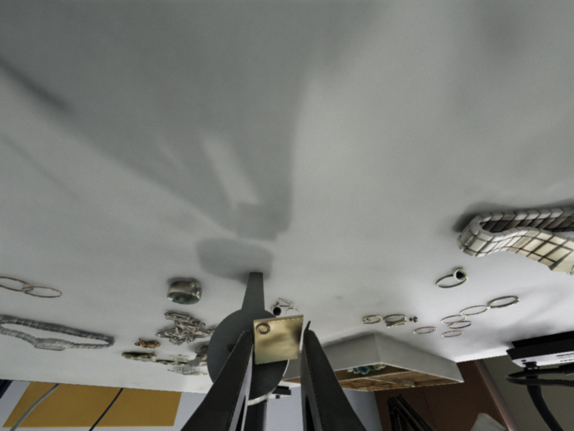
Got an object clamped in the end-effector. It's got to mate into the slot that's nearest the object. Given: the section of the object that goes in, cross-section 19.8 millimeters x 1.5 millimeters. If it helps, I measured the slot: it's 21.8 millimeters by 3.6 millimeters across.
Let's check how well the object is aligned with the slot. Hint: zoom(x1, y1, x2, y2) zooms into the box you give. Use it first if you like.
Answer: zoom(180, 251, 360, 431)
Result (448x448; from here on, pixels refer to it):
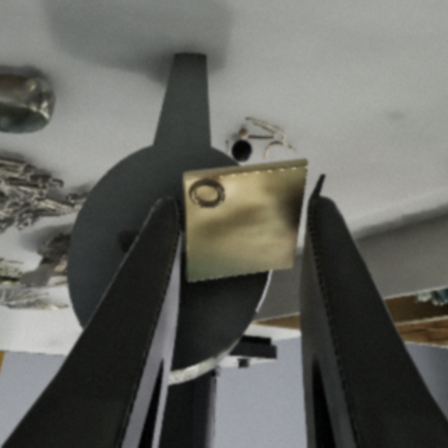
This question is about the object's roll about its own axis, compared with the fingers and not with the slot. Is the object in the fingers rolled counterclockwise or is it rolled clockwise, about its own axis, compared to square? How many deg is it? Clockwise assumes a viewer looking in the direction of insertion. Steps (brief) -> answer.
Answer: Across its leading end, its midline runs from (187, 280) to (292, 264)
Square in the fingers, that would run from (188, 270) to (293, 273)
So it's rolled about 10° counterclockwise
So: counterclockwise, 10 degrees
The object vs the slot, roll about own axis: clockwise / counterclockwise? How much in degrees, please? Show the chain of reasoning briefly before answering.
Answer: Across its leading end, its midline runs from (187, 280) to (292, 264)
Matched to the slot, that would run from (188, 273) to (293, 270)
So it's rolled about 7° counterclockwise
So: counterclockwise, 7 degrees
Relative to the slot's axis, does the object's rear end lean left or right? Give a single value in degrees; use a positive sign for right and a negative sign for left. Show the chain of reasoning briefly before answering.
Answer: Leading end at (240, 272)
20 mm back along its center line: (239, 206)
If it were straight, that would be at (252, 243)
The difference has a component of 13.7 px left
At about 6.45 px/mm, that's 13.7 / 6.45 = 2.1 mm
Its rear end leans asin(2.1 / 20) = 6° that way, so its leading end points right
So: -6
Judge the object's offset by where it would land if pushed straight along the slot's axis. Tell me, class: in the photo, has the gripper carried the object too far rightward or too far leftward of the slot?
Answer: It has carried it too far rightward.
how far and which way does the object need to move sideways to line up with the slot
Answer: 12.6 mm left
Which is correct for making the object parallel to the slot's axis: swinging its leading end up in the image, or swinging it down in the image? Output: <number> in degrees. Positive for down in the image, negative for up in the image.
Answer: -15
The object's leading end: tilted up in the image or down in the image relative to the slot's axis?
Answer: down
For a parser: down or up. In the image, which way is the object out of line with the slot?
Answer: down
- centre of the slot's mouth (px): (173, 242)
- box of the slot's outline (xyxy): [113, 230, 230, 253]
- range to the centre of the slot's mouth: 12.4 cm
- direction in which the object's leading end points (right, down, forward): [-0.01, 0.86, 0.52]
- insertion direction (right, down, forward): [-0.12, 0.69, 0.72]
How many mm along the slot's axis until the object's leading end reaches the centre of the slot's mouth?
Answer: Unclear from nearly end-on: roughly 0 to 11 mm. A look from the side would settle it.
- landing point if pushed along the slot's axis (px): (237, 280)
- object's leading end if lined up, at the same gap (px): (173, 231)
